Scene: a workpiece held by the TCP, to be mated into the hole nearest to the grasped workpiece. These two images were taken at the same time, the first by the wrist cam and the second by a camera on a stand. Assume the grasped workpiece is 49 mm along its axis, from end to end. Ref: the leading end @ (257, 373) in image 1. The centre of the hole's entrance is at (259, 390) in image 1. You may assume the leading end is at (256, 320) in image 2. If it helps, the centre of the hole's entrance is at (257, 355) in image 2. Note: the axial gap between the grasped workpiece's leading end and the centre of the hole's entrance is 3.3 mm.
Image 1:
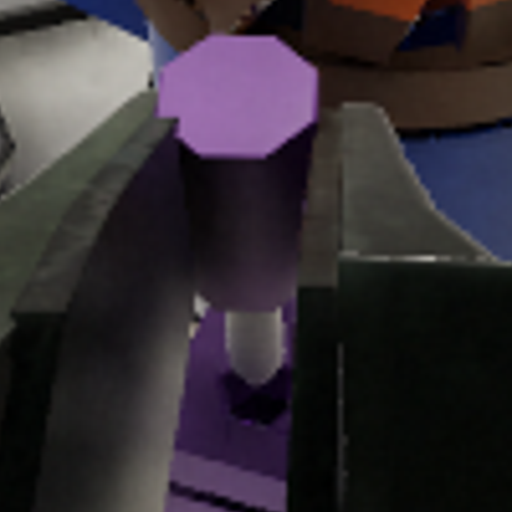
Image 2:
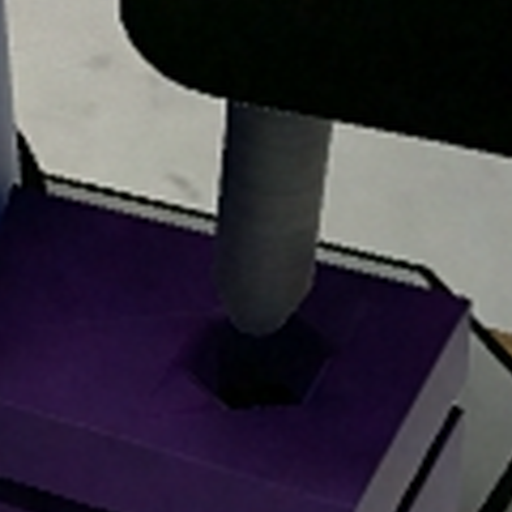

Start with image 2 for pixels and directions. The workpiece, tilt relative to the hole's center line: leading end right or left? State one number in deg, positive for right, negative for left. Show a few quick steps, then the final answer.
Leading end at (256, 320)
10 mm back along its center line: (269, 203)
If it were straight, that would be at (255, 201)
The difference has a component of 13.9 px right
At about 17.52 px/mm, that's 13.9 / 17.52 = 0.8 mm
Its tail end leans asin(0.8 / 10) = 5° that way, so its leading end points left
Answer: -5
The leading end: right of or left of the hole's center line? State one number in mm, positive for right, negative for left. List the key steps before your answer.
Leading end at (256, 320), hole at (257, 355)
Gap along the axis ≈ 3.3 mm
Pushed straight in, it lands at (256, 357)
Its miss has a component of 0.8 px left
Scale that way ≈ 16.59 px/mm
Offset = 0.8 / 16.59 = 0.0 mm
Answer: 0.0
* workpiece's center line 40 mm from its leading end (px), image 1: (241, 155)
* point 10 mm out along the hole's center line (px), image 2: (256, 239)
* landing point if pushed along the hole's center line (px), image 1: (258, 390)
